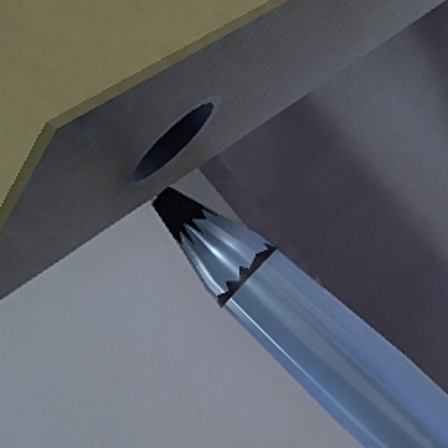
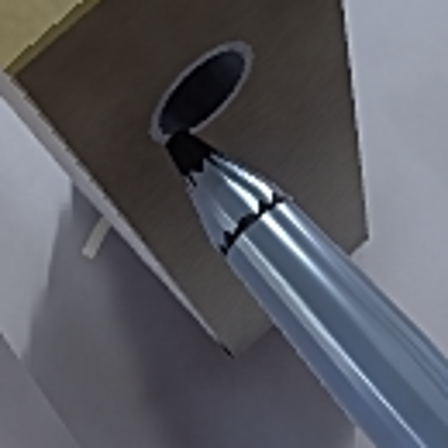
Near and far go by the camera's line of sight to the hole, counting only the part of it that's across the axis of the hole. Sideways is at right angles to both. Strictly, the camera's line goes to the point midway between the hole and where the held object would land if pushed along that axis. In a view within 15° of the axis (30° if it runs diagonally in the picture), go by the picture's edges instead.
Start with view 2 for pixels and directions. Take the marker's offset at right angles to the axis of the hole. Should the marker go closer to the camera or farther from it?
Farther

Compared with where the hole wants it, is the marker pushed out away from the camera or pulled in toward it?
Pulled in

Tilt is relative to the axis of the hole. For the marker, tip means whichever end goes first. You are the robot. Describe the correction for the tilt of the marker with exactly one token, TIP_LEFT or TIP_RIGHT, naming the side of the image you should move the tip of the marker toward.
TIP_LEFT

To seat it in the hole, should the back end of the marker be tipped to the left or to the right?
right

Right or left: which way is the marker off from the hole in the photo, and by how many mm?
Left, 4 mm

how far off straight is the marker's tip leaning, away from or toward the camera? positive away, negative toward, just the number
-4°

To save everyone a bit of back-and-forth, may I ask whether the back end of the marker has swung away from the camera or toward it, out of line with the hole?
Away

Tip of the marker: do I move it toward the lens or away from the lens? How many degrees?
Away from the lens, 4°
